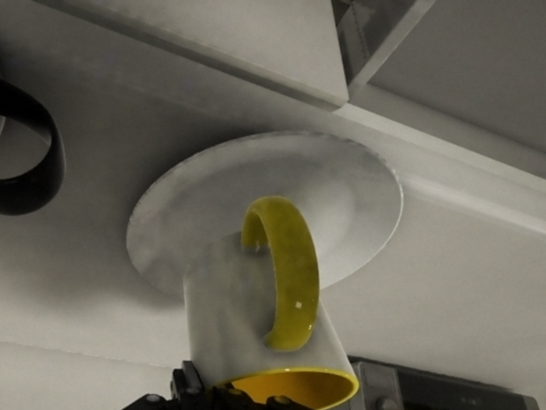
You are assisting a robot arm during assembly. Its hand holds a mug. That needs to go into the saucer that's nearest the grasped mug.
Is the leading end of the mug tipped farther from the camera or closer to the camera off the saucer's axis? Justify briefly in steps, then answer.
If it were straight, the mug would be seen about 58° from end-on
It's seen about 48° from end-on
Its rear end leans 58 - 48 = 10° closer to the camera, so its leading end points farther from the camera
Final answer: Farther
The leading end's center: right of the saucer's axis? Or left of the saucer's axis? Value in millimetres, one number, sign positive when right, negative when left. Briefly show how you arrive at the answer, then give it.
Leading end at [238, 275], saucer at [242, 253]
Gap along the axis ≈ 28.1 mm
Pushed straight in, it lands at [238, 243]
Its miss has a component of 4.2 px left
Scale that way ≈ 1.36 px/mm
Offset = 4.2 / 1.36 = 3.1 mm
Final answer: -3.1
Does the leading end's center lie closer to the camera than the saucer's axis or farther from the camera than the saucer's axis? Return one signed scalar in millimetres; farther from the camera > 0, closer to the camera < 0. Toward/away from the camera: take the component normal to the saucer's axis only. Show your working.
Leading end at [238, 275], saucer at [242, 253]
Gap along the axis ≈ 28.1 mm
Pushed straight in, it lands at [238, 243]
Its miss has a component of 11.3 px closer to the camera
Scale that way ≈ 0.8 px/mm
Offset = 11.3 / 0.8 = 14.1 mm
Final answer: -14.1
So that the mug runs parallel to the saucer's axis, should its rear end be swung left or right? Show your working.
Leading end at [238, 275]
50 mm back along its center line: [252, 332]
If it were straight, that would be at [238, 339]
The difference has a component of 13.8 px right
At about 1.63 px/mm, that's 13.8 / 1.63 = 8.5 mm
Its rear end leans asin(8.5 / 50) = 10° that way, so its leading end points left
Final answer: Left
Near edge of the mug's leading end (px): [235, 230]
